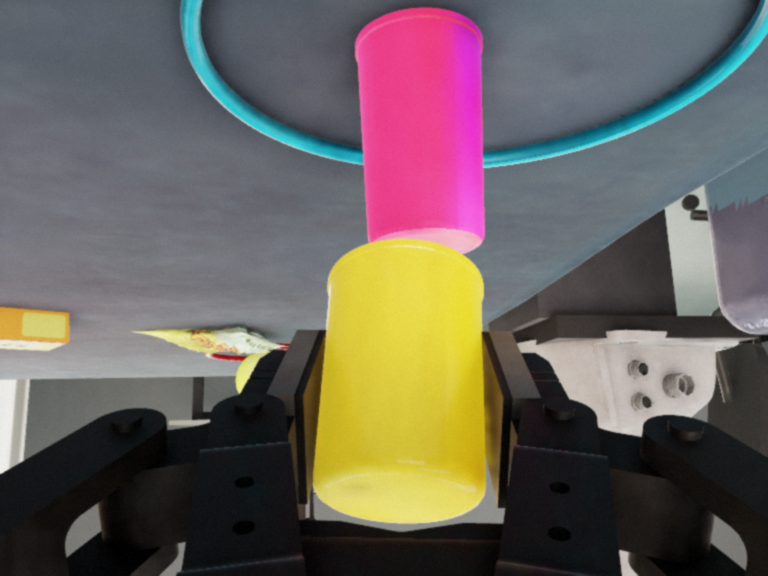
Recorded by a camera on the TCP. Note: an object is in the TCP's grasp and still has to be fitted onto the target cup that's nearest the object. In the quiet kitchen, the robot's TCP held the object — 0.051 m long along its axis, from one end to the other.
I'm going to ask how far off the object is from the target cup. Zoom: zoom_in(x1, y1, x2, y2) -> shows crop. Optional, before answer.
zoom_in(220, 120, 590, 490)
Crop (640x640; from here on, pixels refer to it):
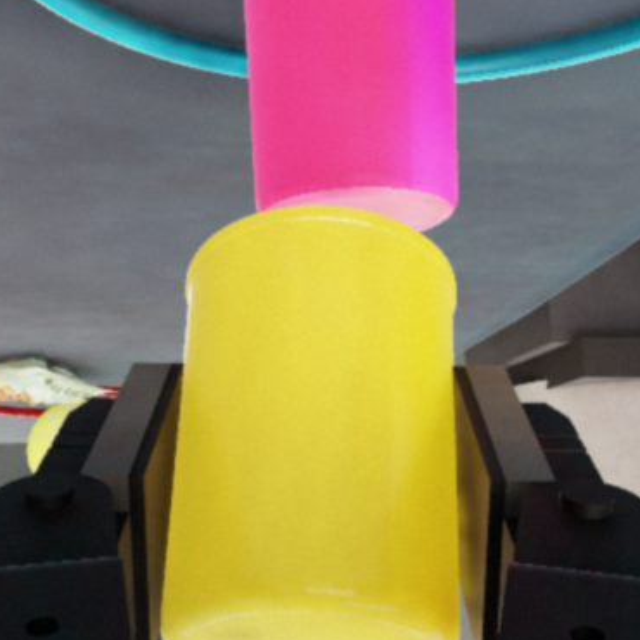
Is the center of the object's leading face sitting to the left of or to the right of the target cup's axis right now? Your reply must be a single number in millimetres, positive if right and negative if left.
-5.5
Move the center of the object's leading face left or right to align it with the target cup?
Right
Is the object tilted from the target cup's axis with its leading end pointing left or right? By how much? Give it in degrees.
Right, 3 deg
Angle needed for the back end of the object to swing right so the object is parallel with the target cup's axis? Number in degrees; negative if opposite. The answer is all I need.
3
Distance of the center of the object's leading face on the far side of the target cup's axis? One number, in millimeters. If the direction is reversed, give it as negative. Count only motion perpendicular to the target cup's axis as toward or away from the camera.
-0.3
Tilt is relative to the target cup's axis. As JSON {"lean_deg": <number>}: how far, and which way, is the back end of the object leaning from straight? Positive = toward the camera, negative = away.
{"lean_deg": 24}
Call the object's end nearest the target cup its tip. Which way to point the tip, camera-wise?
Toward the camera.
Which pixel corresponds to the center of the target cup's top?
[357, 220]
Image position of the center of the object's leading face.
[320, 290]
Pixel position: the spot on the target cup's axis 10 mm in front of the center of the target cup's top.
[360, 289]
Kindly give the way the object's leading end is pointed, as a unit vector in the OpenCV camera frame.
[0.05, -0.81, 0.59]
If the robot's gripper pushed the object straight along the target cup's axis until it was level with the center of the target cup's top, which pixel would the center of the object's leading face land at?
[318, 221]
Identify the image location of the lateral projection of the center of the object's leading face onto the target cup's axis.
[360, 289]
